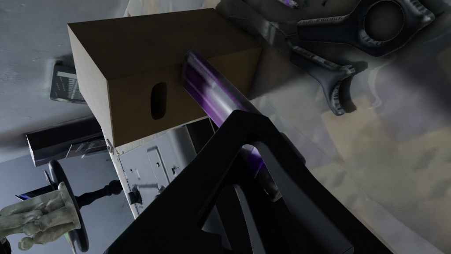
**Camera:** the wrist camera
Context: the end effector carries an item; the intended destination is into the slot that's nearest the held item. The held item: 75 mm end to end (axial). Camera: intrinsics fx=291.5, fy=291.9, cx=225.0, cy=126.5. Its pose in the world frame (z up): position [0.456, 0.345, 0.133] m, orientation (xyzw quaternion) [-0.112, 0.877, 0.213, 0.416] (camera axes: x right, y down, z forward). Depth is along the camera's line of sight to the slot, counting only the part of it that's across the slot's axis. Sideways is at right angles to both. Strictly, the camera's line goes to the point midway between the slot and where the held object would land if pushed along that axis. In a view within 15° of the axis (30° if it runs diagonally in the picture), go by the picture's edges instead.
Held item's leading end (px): [187, 68]
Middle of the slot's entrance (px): [158, 102]
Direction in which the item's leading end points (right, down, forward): [-0.59, -0.67, 0.45]
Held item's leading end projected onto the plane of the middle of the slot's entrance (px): [186, 66]
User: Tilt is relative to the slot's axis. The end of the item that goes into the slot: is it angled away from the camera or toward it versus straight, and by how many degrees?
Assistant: Toward the camera, 3°
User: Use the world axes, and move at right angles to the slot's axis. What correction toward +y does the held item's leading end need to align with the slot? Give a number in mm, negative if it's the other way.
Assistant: +18
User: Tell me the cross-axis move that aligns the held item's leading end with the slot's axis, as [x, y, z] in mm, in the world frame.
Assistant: [5.9, 17.7, 13.8]
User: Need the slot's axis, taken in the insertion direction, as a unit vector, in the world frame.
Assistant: [0.95, -0.31, 0.00]
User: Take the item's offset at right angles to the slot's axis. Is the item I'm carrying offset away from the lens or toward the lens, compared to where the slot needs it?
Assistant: It's offset toward the lens.
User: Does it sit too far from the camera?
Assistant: No.
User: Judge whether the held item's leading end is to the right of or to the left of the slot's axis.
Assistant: Right
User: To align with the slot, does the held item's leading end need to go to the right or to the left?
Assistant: Left
